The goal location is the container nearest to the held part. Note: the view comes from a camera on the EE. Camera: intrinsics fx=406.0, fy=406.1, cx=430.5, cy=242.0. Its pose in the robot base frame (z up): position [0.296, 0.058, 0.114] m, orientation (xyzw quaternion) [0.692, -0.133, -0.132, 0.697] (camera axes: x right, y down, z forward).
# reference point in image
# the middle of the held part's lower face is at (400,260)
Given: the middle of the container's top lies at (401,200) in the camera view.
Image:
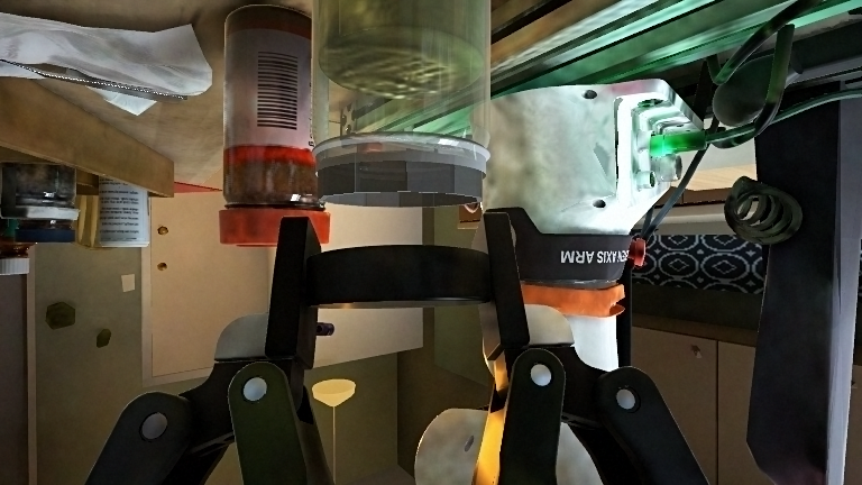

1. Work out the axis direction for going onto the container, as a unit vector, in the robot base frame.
[0.00, 0.00, -1.00]

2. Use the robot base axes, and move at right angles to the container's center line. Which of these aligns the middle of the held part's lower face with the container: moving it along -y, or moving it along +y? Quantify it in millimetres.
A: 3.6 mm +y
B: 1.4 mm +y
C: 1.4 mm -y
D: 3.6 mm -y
A
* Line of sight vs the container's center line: 85°

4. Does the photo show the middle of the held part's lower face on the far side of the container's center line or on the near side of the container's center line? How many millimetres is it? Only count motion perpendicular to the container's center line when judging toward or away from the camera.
Hard to tell from this view: probably between 3.0 mm to the near side and 10.0 mm to the far side. A closer look or another angle would help.

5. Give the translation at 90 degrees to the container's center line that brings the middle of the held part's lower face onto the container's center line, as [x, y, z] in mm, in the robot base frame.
[2.3, 3.6, 0.0]
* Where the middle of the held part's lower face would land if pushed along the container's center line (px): (399,202)

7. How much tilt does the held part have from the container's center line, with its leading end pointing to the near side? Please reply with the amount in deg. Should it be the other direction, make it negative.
-11
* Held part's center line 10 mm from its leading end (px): (400,296)
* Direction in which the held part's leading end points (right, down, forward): [-0.03, -0.98, 0.18]
